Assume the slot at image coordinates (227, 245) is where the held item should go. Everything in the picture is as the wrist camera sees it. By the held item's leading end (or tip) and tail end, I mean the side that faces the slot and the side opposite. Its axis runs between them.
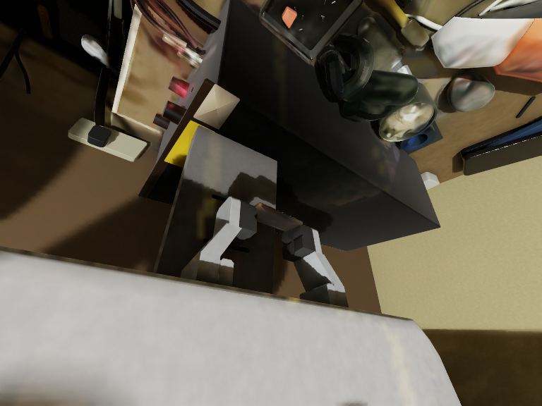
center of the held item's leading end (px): [265, 223]
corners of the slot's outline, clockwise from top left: [203, 238], [249, 248], [248, 253], [202, 242]
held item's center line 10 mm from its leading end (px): [275, 217]
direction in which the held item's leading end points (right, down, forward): [-0.60, 0.39, 0.69]
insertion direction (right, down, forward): [-0.54, 0.40, 0.74]
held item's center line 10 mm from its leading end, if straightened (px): [274, 217]
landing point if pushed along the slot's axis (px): [242, 237]
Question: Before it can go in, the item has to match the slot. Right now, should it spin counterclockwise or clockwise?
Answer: counterclockwise
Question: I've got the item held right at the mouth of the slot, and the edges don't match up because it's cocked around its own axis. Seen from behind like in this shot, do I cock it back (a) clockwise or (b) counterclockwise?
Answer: b
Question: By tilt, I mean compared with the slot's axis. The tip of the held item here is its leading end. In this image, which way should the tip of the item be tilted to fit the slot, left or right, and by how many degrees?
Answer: Right, 4 degrees
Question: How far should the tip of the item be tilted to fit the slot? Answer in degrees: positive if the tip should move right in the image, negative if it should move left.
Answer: +4°
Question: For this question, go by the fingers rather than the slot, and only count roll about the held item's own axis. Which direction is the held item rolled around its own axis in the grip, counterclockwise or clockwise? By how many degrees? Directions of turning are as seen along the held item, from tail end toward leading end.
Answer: 1° clockwise
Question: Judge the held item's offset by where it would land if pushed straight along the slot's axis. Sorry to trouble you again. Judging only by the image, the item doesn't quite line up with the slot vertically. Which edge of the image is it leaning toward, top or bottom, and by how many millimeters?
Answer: Top, 7.3 mm
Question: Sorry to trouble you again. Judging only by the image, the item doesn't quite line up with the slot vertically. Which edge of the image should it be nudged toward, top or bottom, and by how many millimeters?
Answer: Bottom, 7.3 mm
